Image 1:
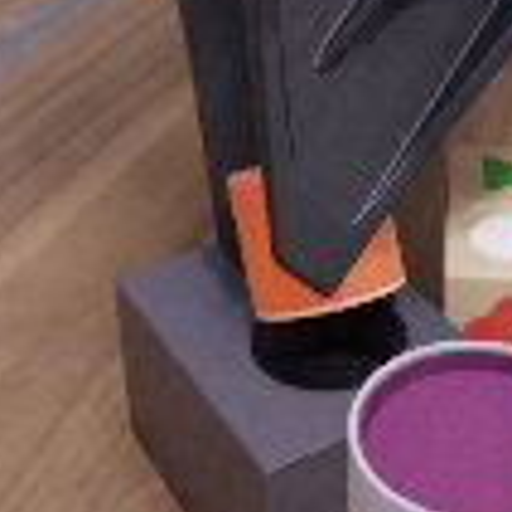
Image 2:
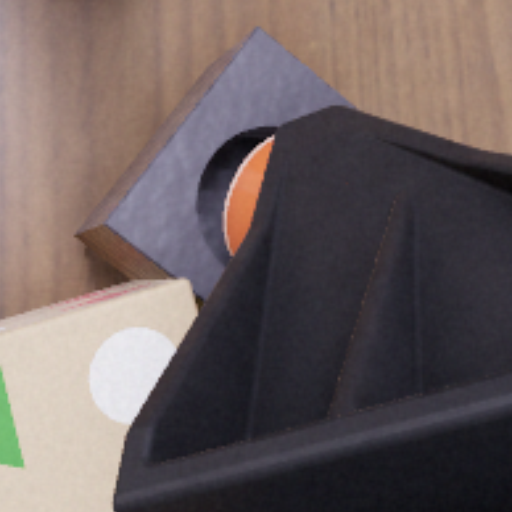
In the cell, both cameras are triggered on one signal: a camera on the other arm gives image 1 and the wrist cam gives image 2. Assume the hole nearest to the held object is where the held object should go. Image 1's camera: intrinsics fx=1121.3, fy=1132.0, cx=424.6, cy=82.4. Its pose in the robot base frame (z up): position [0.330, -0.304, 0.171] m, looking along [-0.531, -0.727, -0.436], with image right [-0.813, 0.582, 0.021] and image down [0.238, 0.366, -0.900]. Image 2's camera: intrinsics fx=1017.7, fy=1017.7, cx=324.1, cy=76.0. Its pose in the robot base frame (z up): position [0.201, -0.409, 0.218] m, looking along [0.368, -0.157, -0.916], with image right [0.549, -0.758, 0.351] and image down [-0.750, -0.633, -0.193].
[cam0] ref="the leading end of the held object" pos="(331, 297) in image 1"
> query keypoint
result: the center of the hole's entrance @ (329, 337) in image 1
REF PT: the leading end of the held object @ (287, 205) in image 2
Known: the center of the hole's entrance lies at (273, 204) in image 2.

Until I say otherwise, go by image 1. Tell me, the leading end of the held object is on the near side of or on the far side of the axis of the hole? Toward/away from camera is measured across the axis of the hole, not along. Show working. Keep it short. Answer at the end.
Image 1: leading end at (331, 297), hole at (329, 337)
Image 2: leading end at (287, 205), hole at (273, 204)
Let g be the gap along the axis, d the offset away from image 1's camera, and s the offset to the right in image 1
s ≈ 0.4 mm
In image 1 it looks 6.9 mm out along the axis: 0.78 g + 0.62 d = 6.9
In image 2 it looks 0.8 mm across the axis (down is positive): 0.99 d + 0.14 s = 0.8
Solving: g = 8.2 mm, d = 0.8 mm
So: far side
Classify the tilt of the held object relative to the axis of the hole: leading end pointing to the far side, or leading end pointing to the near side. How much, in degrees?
near side, 27 deg
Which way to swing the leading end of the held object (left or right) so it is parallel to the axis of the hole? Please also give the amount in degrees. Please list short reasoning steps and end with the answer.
Leading end at (331, 297)
10 mm back along its center line: (319, 242)
If it were straight, that would be at (330, 250)
The difference has a component of 11.2 px left
At about 5.66 px/mm, that's 11.2 / 5.66 = 2.0 mm
Its tail end leans asin(2.0 / 10) = 12° that way, so its leading end points right
So: left, 12 deg
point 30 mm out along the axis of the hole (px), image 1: (326, 195)
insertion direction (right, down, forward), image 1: [-0.02, 0.90, 0.44]
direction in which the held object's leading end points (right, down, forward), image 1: [0.22, 0.98, 0.01]
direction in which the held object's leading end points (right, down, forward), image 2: [-0.64, -0.17, 0.75]
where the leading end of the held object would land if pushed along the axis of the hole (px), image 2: (273, 208)
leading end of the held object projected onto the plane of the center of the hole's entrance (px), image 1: (332, 334)
